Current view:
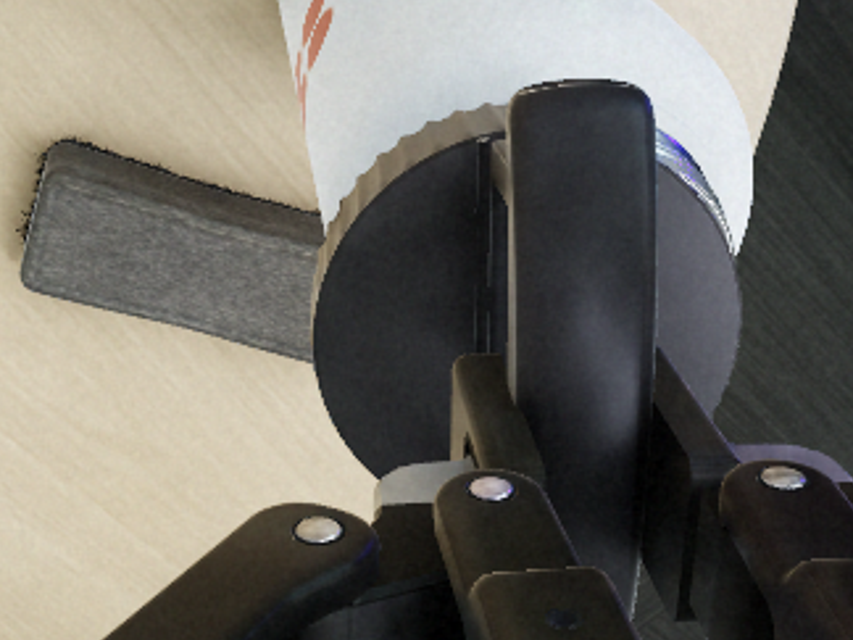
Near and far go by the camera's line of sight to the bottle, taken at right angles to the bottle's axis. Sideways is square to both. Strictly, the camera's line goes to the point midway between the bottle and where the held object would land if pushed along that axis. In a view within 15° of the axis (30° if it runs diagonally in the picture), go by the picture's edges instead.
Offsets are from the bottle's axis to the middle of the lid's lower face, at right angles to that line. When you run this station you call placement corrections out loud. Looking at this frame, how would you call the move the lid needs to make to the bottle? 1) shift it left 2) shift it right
2
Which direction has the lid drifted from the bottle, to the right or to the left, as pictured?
It has drifted to the left.
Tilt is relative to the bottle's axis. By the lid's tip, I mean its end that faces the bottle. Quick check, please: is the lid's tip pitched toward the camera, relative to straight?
No
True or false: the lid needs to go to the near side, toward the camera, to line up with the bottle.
False
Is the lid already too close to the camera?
Yes
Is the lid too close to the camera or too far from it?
Too close
